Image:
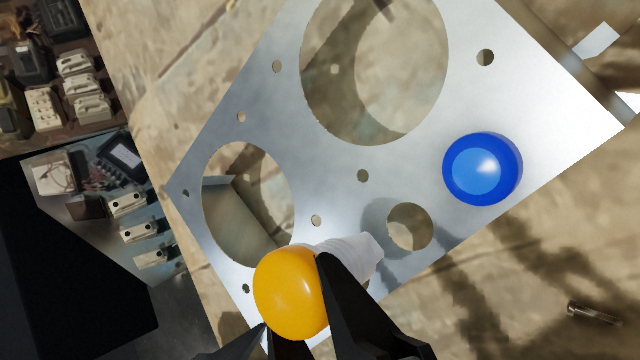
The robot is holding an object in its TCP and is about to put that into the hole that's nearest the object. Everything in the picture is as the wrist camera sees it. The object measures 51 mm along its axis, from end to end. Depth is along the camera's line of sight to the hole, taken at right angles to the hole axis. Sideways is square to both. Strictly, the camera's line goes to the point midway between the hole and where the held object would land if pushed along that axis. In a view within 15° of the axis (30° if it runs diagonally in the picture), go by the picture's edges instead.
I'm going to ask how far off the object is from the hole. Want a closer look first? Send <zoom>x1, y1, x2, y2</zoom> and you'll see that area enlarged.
<zoom>240, 130, 470, 360</zoom>
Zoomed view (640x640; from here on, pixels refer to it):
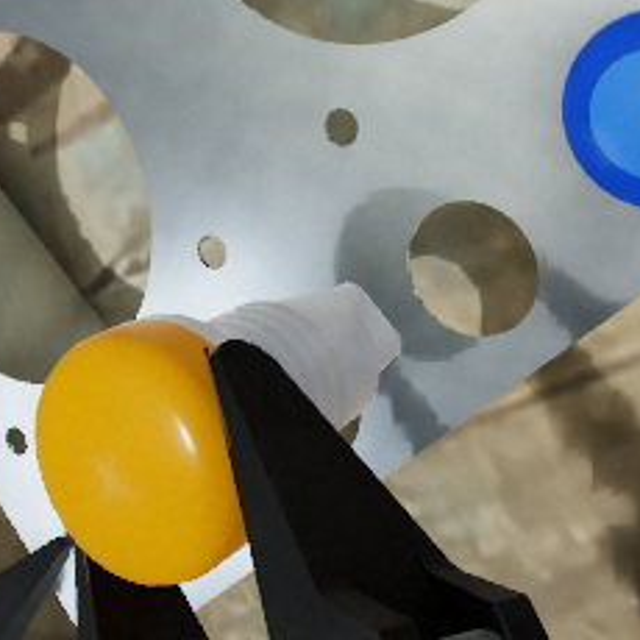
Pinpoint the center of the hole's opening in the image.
(470, 269)
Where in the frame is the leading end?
(352, 338)
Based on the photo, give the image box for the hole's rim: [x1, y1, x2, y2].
[407, 200, 538, 337]
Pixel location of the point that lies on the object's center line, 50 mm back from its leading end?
(112, 471)
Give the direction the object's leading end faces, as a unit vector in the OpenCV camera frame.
[0.58, -0.14, 0.80]
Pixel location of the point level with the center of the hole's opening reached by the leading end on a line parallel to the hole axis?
(445, 282)
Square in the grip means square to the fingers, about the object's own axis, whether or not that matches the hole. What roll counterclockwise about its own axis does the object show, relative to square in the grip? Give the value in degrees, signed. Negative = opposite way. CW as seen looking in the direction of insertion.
-1.4
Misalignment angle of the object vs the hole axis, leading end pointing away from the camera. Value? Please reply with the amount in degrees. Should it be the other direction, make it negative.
-0.4
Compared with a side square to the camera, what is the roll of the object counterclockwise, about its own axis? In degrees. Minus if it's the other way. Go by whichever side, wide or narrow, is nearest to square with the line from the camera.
+10.9
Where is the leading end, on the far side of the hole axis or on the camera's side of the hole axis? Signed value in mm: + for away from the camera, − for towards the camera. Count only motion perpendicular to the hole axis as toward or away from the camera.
+5.0
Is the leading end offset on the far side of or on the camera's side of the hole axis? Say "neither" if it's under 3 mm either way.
Far side
